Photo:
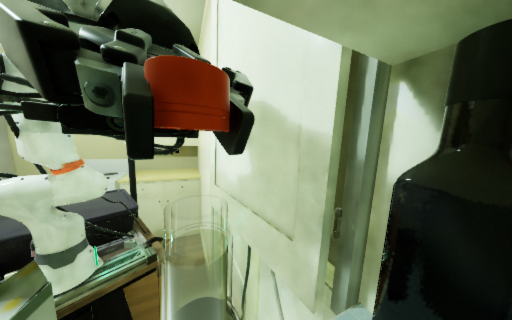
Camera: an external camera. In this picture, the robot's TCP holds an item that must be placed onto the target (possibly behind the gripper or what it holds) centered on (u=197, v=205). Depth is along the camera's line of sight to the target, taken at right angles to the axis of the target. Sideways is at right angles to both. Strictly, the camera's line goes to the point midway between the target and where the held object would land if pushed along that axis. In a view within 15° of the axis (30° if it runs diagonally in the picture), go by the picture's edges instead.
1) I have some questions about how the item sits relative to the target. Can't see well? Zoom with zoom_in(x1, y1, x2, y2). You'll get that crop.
zoom_in(50, 40, 300, 290)
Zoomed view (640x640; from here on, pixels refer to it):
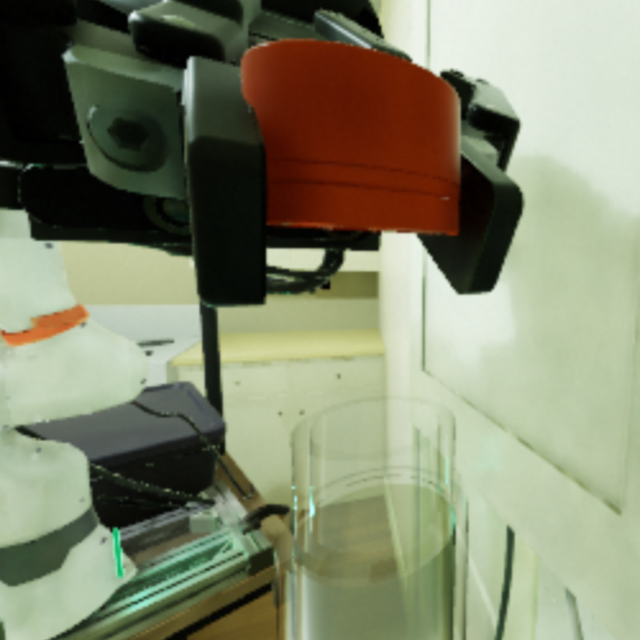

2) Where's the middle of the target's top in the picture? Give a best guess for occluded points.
(378, 422)

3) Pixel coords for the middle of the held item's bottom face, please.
(363, 230)

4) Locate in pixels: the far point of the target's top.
(377, 396)

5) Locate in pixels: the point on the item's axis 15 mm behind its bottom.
(361, 135)

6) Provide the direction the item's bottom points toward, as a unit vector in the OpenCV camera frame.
[-0.05, 0.99, 0.16]

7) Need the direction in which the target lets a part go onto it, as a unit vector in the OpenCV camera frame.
[-0.04, 0.99, 0.13]

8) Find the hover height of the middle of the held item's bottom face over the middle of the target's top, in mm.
33

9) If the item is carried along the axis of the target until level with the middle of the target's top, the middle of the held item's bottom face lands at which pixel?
(365, 415)

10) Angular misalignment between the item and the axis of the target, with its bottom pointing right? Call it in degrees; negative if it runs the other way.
0

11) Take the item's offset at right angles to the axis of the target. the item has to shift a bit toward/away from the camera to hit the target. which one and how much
toward, 4 mm

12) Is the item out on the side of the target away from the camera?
Yes
